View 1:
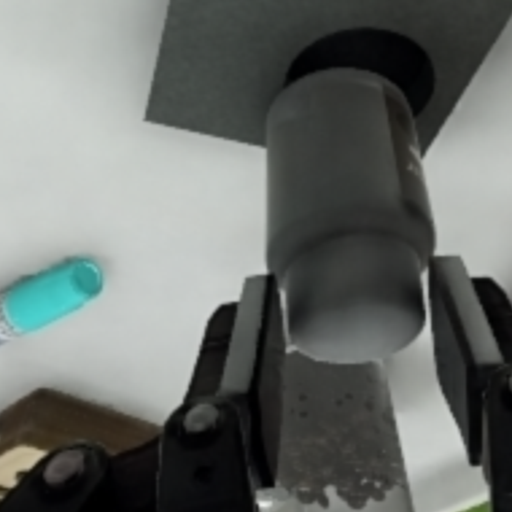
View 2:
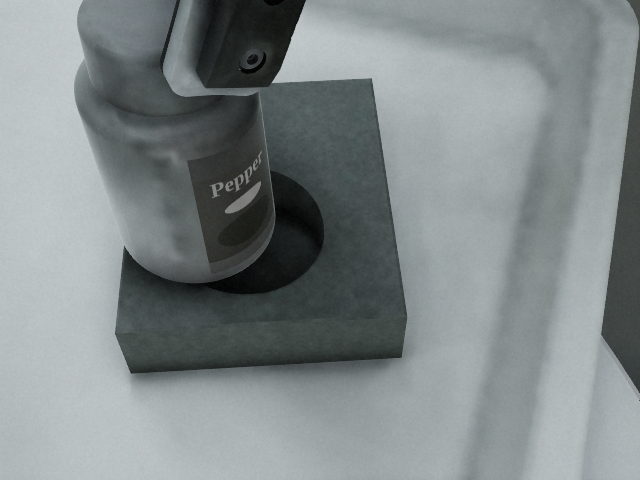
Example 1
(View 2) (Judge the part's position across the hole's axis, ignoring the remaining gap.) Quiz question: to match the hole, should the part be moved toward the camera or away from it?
Toward it
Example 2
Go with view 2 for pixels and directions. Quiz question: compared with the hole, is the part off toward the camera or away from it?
Away from it
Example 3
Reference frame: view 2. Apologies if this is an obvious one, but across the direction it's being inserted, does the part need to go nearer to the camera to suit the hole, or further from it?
nearer
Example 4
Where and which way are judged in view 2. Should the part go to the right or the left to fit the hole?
It should go to the right.
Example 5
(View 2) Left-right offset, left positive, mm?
12 mm
